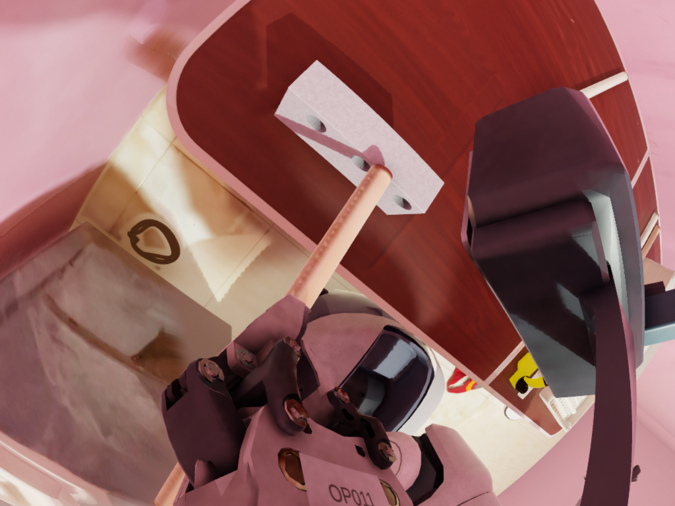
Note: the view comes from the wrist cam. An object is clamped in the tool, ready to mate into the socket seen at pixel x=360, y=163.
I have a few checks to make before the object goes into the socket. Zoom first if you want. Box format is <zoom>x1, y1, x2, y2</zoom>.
<zoom>320, 140, 460, 280</zoom>
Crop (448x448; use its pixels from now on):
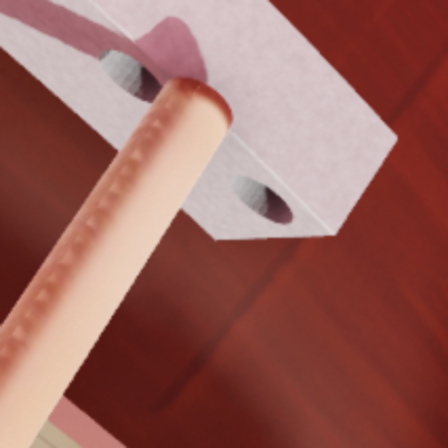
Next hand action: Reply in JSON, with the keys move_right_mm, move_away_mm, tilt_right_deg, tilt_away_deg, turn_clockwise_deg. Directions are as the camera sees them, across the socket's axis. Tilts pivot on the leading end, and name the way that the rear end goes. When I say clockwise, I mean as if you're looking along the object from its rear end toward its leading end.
{"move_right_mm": -14.3, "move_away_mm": 15.2, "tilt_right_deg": -3, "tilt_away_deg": 10, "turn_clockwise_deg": 0}
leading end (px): (198, 105)
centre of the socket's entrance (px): (131, 76)
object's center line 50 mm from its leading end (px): (69, 301)
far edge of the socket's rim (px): (123, 89)
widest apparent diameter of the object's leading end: 77 px
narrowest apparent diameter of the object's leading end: 43 px
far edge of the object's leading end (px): (184, 121)
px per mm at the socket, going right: 4.7
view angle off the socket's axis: 67°
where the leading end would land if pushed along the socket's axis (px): (205, 95)
